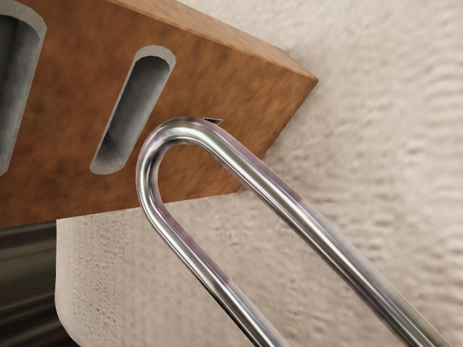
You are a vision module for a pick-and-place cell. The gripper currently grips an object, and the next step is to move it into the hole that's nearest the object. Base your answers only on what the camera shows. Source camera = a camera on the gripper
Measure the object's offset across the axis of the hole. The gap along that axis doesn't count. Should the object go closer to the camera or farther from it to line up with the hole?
Farther
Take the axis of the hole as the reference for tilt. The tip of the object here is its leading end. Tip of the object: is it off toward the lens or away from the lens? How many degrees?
Toward the lens, 11.7°
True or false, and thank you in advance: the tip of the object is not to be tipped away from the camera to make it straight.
False
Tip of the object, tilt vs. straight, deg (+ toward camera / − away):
11.7°
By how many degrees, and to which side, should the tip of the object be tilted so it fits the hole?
8.9° to the right
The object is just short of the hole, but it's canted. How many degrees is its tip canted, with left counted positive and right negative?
+8.9°
